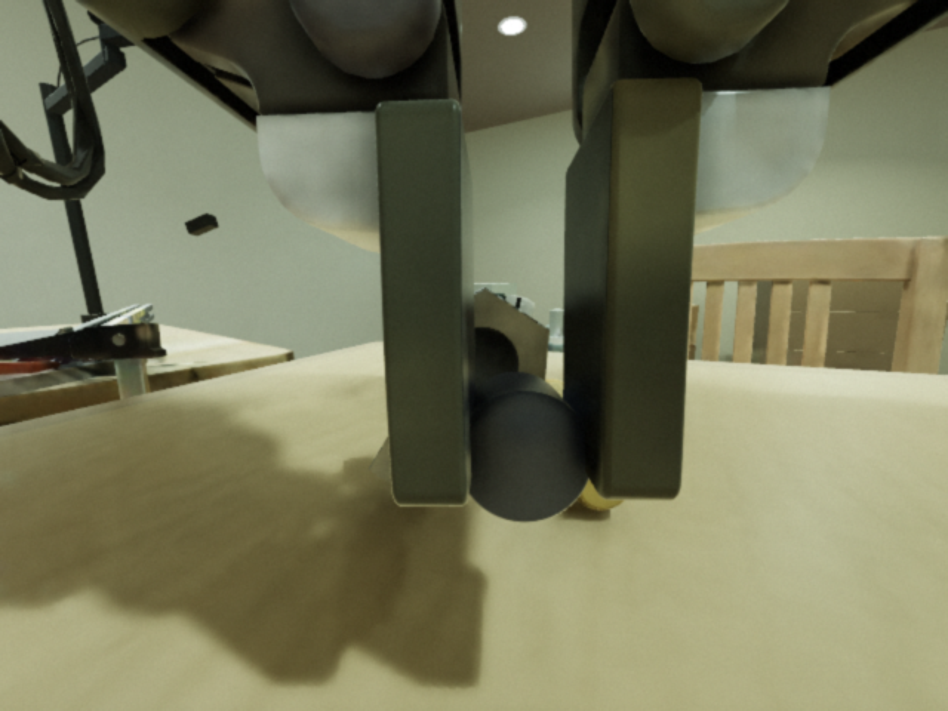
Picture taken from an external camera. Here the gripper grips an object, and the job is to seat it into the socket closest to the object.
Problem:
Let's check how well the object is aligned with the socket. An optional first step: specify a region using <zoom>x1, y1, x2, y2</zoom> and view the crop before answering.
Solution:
<zoom>390, 250, 640, 500</zoom>
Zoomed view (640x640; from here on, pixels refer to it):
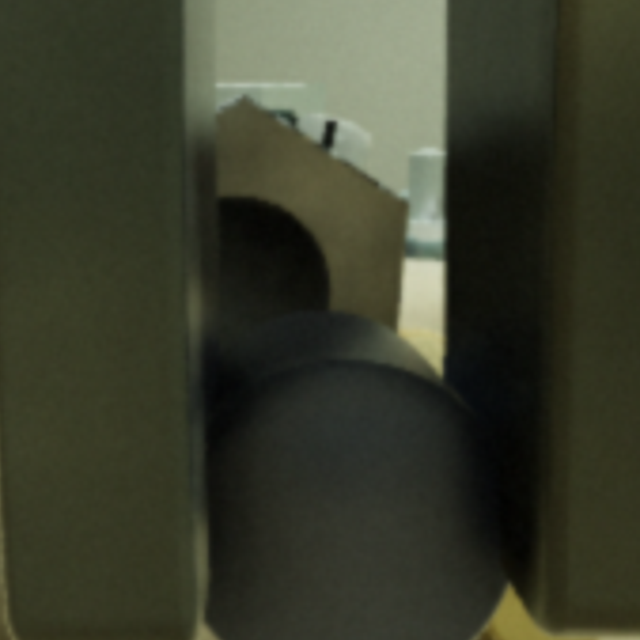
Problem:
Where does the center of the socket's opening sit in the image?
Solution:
[234, 291]
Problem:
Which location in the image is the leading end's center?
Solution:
[319, 441]
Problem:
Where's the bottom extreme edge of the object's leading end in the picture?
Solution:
[318, 570]
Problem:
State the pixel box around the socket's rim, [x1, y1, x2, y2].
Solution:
[138, 196, 329, 383]
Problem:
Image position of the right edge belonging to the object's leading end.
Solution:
[454, 443]
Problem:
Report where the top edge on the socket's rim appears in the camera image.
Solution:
[234, 195]
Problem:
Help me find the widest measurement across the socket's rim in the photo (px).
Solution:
192 px
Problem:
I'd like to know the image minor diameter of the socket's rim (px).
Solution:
187 px
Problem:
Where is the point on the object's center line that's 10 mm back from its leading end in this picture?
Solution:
[336, 499]
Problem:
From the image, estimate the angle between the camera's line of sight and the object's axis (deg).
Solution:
17°
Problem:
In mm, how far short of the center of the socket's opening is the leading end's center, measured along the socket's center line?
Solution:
Unclear from nearly end-on: about 24 to 35 mm. A look from the side would help.
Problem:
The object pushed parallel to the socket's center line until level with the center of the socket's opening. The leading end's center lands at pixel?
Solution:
[291, 324]
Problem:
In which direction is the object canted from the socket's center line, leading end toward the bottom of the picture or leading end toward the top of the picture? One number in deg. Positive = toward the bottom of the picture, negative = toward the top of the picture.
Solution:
5
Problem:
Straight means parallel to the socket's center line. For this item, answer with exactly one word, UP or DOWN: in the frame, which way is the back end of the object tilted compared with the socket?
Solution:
UP
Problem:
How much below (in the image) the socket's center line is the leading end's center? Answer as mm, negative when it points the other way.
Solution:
2.9
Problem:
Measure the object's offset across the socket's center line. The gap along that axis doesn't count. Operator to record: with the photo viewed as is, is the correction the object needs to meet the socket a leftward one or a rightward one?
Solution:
Leftward
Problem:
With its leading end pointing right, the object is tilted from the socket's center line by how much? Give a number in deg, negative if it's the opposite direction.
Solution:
1
